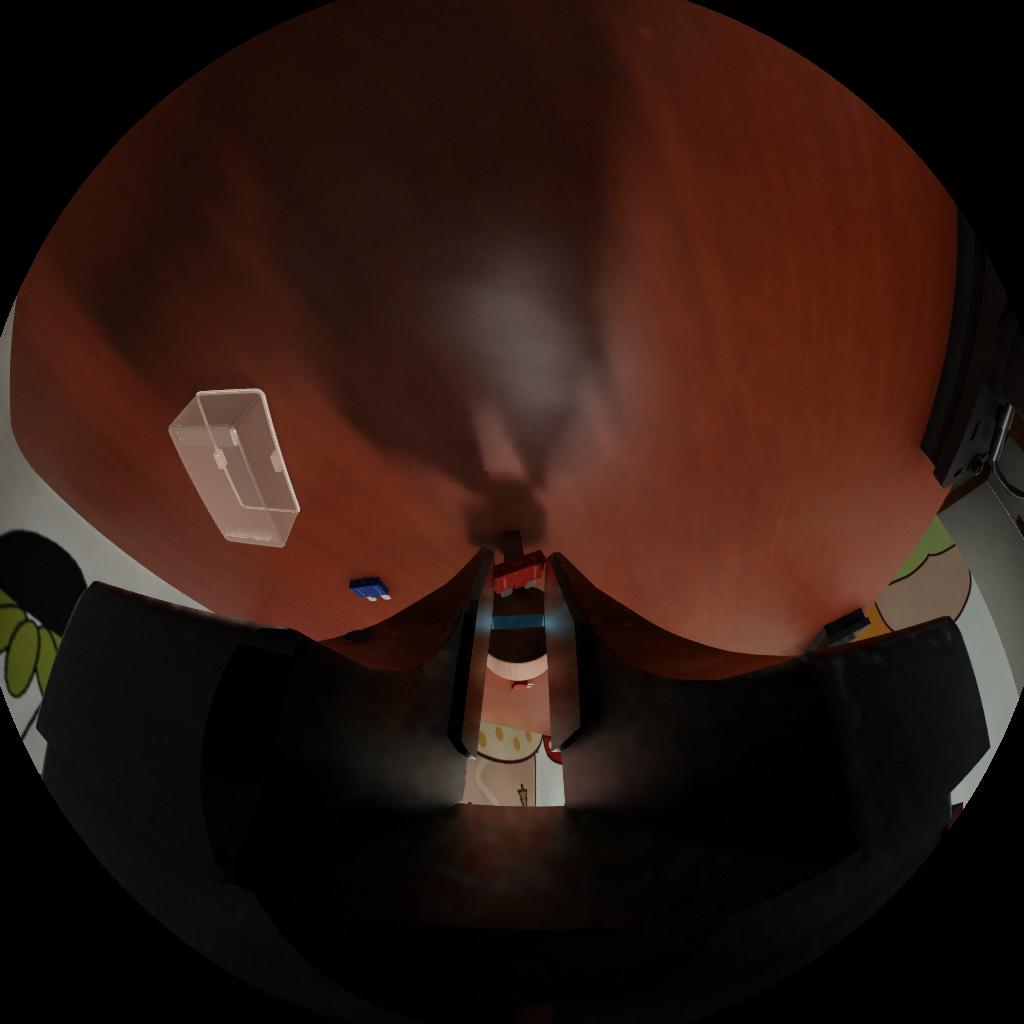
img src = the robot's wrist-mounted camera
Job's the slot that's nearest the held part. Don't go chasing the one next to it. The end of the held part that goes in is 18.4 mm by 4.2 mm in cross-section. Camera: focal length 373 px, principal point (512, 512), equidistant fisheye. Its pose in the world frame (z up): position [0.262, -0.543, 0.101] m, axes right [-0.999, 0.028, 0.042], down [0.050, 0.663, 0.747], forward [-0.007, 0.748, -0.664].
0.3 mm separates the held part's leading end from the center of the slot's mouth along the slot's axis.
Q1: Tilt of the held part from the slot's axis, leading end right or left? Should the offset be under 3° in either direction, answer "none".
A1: none
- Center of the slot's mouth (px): (517, 621)
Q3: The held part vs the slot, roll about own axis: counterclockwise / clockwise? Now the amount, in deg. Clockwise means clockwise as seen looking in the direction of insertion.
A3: Counterclockwise, 20°
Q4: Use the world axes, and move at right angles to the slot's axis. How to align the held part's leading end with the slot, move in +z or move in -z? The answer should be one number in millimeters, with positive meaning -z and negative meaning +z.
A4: -12.8
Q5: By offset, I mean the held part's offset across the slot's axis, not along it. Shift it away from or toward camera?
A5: Toward
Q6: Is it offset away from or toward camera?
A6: Away
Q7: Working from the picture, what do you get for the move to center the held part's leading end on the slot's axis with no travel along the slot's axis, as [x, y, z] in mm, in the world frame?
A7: [0.8, 0.0, 12.8]
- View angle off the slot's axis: 25°
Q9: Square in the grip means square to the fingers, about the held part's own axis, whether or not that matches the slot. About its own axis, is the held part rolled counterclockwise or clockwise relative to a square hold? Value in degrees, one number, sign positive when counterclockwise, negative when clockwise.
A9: 24
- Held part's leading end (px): (518, 591)
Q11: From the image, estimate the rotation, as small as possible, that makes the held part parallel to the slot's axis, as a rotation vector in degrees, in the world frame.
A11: [1, 0, 1]
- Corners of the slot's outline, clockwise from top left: (491, 617), (543, 614), (544, 626), (491, 629)
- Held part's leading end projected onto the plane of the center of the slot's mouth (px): (518, 591)
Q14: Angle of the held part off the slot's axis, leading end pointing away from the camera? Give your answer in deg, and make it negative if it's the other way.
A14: 1
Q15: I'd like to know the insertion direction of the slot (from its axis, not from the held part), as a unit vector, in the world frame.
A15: [0.00, 1.00, 0.00]
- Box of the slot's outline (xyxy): [491, 614, 544, 629]
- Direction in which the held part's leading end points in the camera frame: [0.01, 0.66, 0.75]
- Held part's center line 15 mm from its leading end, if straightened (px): (517, 570)
